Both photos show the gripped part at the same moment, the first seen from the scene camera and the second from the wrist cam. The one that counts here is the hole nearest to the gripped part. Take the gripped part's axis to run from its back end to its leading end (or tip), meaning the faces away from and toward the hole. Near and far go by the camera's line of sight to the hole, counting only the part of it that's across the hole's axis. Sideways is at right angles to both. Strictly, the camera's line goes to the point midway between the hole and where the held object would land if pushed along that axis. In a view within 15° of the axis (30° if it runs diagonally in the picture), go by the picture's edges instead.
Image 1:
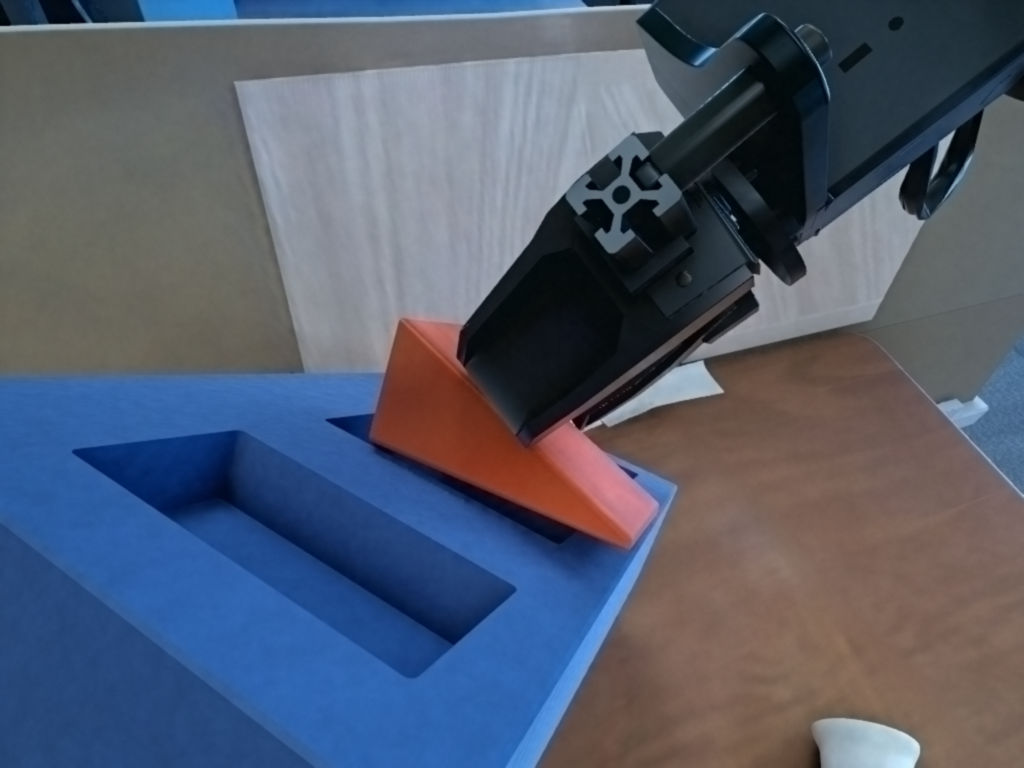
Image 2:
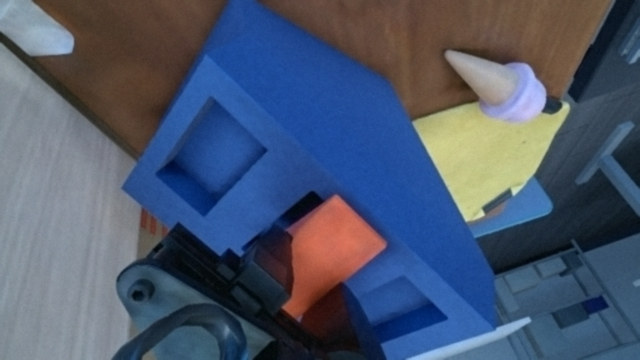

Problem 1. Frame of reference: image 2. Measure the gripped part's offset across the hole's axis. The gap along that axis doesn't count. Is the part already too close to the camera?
Yes
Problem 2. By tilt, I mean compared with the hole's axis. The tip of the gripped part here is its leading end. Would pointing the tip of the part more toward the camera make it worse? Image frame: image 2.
Yes
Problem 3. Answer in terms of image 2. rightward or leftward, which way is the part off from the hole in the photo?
rightward
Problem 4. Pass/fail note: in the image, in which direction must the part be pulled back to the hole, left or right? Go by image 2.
Left
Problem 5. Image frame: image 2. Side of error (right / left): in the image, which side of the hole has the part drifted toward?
Right
